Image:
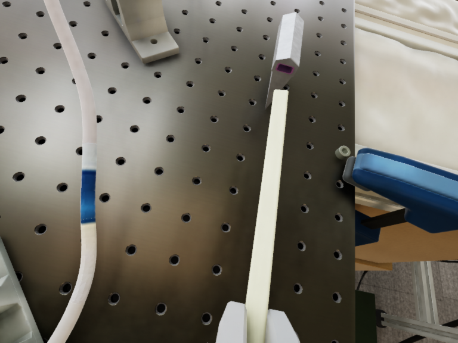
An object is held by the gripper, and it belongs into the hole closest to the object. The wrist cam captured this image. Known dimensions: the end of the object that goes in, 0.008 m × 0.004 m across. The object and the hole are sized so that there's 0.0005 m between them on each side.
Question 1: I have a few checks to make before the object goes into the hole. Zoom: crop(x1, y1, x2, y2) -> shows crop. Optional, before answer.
crop(220, 10, 360, 150)
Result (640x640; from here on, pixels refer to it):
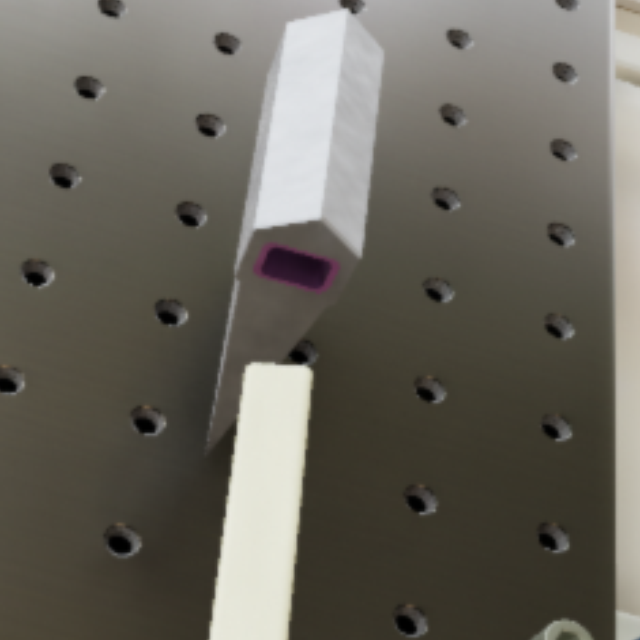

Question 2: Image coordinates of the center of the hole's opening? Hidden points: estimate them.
(296, 268)

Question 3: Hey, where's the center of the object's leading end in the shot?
(278, 373)

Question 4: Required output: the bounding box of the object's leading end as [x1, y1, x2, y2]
[244, 360, 312, 387]

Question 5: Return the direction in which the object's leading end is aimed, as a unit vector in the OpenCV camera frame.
[0.18, -0.87, 0.46]

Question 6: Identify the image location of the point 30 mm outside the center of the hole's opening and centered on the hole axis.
(272, 439)

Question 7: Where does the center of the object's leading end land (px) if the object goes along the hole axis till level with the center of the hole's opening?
(300, 216)

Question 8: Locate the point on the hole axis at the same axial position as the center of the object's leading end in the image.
(274, 421)

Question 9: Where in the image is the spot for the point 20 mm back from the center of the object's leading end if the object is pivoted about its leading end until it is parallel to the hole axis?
(259, 507)

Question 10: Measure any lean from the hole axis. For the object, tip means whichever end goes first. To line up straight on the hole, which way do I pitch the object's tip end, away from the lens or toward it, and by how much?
Toward the lens, 4°

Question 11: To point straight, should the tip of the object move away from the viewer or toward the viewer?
toward

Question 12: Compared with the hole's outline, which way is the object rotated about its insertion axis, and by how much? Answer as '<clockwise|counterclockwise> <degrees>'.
counterclockwise 15

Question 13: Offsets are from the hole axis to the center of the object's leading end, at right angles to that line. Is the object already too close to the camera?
Yes
